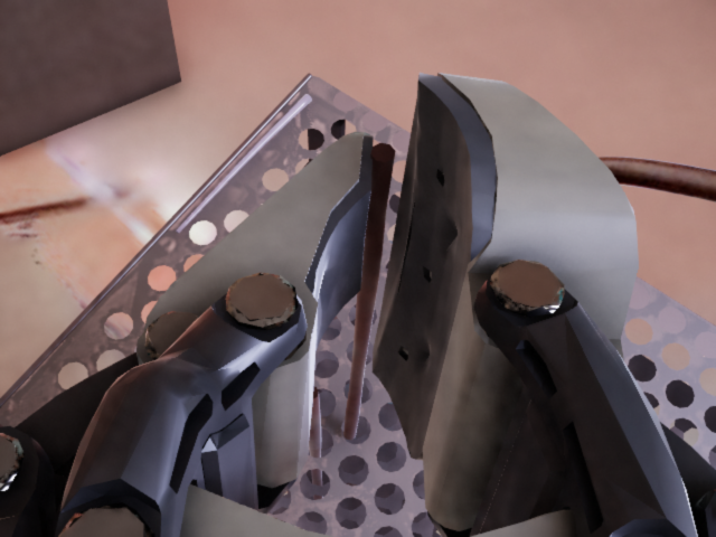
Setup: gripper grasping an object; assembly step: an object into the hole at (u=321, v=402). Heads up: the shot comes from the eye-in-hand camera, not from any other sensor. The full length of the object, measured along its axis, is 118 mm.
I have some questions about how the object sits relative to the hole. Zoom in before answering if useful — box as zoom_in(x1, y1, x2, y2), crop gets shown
zoom_in(270, 370, 420, 520)
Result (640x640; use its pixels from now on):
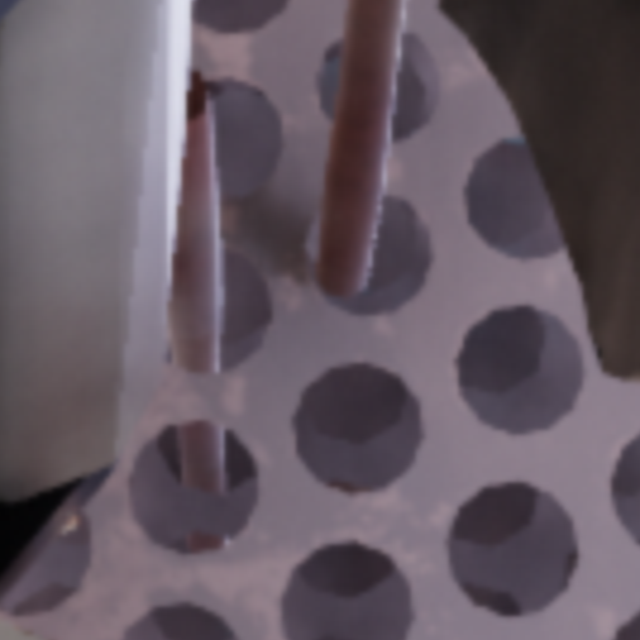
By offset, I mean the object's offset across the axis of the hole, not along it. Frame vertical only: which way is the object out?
Toward the bottom
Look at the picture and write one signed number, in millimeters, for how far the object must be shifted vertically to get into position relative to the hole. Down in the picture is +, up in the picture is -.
-9 mm
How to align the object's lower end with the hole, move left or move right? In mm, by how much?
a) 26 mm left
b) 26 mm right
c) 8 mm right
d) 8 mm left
d
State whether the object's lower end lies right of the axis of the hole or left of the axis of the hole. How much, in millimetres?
Right, 8 mm
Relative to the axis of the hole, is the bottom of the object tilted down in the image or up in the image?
Down
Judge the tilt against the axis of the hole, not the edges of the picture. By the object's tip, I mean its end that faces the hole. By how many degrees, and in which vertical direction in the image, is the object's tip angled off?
7° down
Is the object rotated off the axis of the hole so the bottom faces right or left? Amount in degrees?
Left, 1 degree
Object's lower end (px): [342, 273]
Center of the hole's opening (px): [222, 139]
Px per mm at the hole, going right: 15.7
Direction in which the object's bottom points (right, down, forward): [-0.05, 0.51, 0.86]
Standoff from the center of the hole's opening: 3 mm
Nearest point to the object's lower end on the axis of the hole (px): [221, 125]
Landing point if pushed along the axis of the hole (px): [341, 285]
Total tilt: 7 degrees
